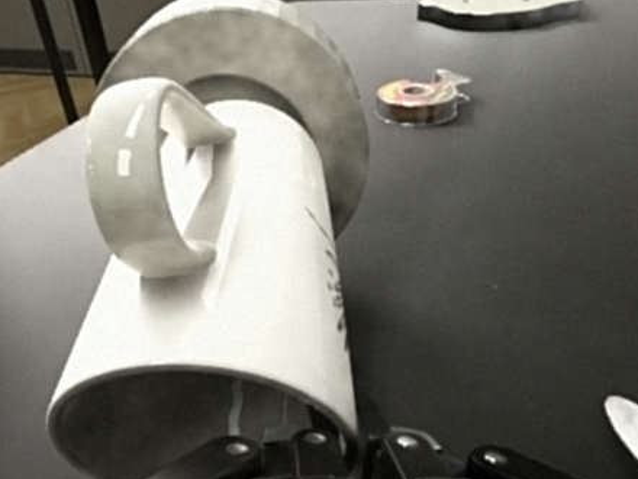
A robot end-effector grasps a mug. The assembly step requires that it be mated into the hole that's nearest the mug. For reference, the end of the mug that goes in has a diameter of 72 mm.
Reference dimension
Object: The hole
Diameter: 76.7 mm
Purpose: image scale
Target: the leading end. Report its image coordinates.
(240, 178)
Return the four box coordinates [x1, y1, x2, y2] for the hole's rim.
[140, 74, 315, 245]
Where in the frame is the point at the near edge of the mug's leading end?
(256, 100)
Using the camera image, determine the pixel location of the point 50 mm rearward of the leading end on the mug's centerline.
(229, 260)
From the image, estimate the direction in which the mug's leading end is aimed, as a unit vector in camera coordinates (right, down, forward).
[0.07, -0.79, 0.61]
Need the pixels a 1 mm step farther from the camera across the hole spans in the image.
2.2
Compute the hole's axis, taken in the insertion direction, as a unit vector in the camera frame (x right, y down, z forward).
[0.05, -0.67, 0.74]
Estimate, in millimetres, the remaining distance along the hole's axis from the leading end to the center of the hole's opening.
10.0 mm
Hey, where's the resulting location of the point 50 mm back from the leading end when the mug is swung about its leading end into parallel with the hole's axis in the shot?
(230, 240)
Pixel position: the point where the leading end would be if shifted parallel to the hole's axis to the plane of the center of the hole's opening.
(242, 168)
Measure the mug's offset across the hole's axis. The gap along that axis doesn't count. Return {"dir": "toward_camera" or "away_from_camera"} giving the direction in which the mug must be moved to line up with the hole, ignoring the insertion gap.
{"dir": "away_from_camera"}
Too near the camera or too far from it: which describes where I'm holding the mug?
Too near the camera.
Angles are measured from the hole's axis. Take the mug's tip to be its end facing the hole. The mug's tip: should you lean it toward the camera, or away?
away
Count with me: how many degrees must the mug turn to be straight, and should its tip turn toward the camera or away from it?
10 degrees, away from the camera.
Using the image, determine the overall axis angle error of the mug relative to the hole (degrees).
10 deg
